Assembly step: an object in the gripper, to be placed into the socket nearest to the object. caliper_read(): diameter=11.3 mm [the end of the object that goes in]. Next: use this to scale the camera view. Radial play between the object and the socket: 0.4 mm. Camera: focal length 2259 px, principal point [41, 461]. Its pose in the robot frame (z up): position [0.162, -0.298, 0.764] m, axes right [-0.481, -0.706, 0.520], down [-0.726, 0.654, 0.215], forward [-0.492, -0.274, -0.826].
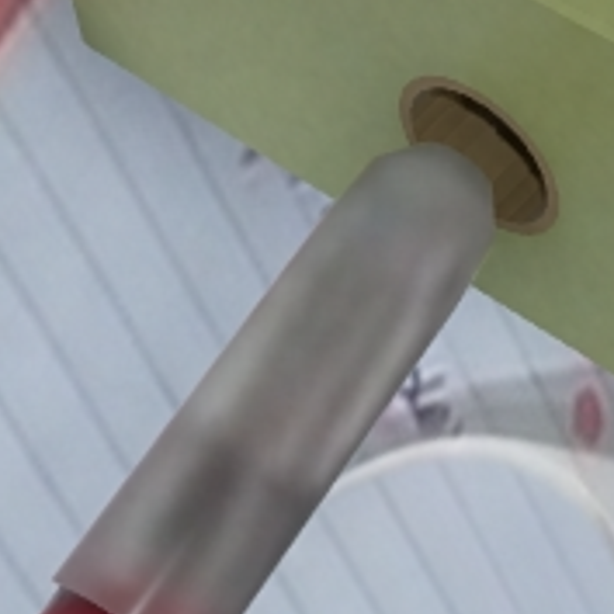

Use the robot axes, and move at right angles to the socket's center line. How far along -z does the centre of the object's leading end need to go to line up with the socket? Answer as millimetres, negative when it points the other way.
0
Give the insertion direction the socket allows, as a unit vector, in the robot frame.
[0.02, -1.00, 0.00]
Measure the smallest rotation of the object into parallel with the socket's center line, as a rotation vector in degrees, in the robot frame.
[0, 0, -11]
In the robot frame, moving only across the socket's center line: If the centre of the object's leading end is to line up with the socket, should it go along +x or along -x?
-x
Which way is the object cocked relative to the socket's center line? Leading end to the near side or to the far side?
near side
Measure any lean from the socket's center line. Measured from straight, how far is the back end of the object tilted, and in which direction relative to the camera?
6.5°, away from the camera
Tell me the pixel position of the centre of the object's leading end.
[460, 162]
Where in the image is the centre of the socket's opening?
[477, 156]
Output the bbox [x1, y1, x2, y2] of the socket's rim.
[410, 87, 547, 224]
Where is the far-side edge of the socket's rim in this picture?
[448, 185]
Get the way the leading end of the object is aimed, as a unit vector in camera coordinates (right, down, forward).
[0.59, -0.80, 0.15]
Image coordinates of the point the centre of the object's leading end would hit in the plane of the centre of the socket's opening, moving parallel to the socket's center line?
[475, 148]
